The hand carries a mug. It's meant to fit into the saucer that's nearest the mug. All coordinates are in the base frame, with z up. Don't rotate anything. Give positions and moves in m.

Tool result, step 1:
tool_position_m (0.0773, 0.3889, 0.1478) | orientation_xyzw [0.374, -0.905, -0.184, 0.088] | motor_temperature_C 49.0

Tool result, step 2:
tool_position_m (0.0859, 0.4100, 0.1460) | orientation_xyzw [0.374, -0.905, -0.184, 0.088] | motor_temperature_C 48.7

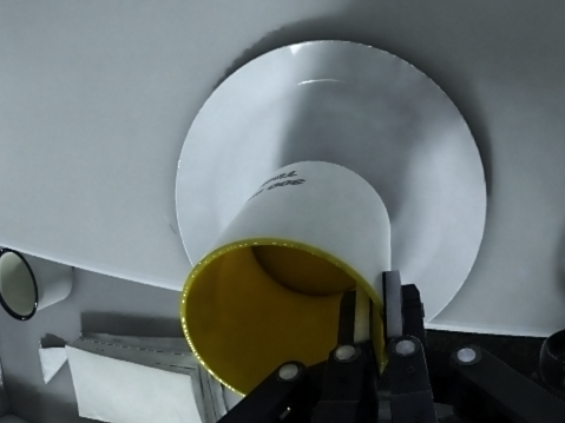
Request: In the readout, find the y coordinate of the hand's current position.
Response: 0.4100 m

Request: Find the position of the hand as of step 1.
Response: (0.0773, 0.3889, 0.1478)

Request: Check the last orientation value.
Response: [0.374, -0.905, -0.184, 0.088]
